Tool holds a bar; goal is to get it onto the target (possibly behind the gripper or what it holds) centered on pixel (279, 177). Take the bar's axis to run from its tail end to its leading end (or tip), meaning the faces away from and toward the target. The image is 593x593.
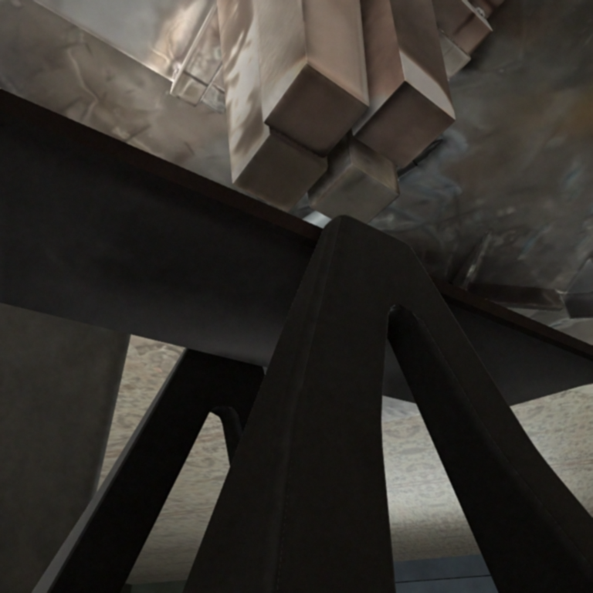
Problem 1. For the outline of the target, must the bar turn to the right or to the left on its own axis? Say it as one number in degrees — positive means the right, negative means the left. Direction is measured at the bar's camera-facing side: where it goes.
+1
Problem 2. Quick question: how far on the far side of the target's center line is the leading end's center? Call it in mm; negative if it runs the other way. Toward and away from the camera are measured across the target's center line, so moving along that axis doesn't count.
-2
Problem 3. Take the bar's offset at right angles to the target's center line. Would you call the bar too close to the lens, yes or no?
Yes
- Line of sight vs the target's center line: 39 degrees
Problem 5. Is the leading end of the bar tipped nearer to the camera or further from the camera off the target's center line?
Nearer
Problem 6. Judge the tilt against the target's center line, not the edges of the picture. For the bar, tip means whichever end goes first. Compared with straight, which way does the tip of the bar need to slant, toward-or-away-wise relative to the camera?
Away from the camera
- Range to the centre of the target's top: 11.6 cm
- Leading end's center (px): (290, 303)
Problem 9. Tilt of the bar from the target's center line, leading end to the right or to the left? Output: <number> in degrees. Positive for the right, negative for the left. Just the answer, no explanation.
+1
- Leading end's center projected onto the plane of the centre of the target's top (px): (287, 171)
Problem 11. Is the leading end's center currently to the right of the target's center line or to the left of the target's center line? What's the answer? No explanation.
Right
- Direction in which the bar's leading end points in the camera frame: [-0.01, -0.87, 0.50]
